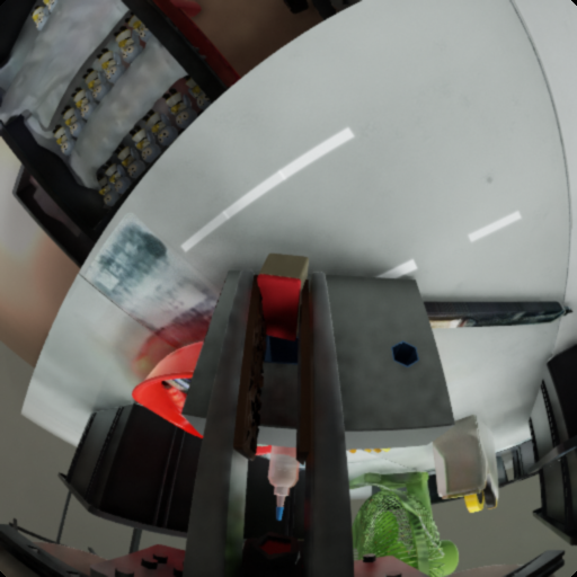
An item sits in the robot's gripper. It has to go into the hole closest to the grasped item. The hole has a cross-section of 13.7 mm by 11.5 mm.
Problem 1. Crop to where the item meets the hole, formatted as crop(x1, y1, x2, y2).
crop(200, 220, 380, 400)
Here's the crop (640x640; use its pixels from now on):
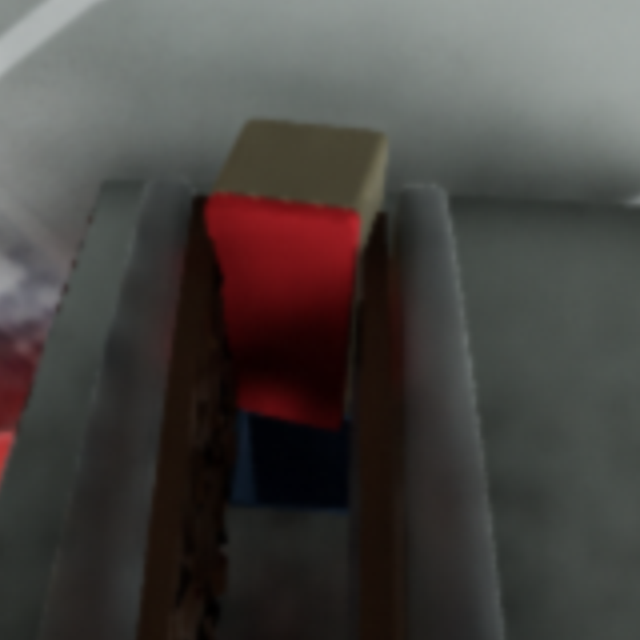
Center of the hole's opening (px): (301, 460)
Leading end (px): (300, 383)
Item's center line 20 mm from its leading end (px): (295, 269)
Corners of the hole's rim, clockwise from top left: (245, 413), (367, 421), (361, 510), (230, 500)
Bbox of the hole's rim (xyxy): [230, 413, 367, 510]
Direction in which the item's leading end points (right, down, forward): [0.01, 0.61, 0.80]
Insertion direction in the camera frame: [0.01, 0.73, 0.69]
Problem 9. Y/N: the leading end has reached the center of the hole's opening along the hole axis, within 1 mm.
No
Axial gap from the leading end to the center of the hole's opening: 9 mm
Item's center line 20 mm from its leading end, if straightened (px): (295, 241)
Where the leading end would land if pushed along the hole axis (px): (302, 435)
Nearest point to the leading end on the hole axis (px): (299, 410)
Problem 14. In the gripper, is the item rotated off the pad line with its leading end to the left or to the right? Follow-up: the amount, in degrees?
1° right
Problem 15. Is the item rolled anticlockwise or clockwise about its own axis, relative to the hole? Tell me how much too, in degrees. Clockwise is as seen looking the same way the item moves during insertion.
12° clockwise
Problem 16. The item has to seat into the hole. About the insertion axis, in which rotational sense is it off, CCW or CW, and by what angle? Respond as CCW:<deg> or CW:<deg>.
CW:12
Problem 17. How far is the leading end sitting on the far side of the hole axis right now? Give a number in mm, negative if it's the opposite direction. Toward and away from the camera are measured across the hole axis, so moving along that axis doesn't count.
3
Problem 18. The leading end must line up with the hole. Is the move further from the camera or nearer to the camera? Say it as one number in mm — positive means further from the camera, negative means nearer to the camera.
-3
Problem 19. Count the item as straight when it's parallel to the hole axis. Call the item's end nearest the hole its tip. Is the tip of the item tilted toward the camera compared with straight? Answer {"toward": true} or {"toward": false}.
{"toward": false}
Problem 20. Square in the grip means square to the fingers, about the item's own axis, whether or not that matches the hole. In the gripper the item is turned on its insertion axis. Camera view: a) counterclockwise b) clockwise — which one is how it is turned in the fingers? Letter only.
b
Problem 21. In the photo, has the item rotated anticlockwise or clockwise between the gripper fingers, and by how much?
It has rotated 15° clockwise between the fingers.
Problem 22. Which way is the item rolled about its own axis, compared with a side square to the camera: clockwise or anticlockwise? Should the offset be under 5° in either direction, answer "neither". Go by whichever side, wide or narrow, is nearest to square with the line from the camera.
Clockwise
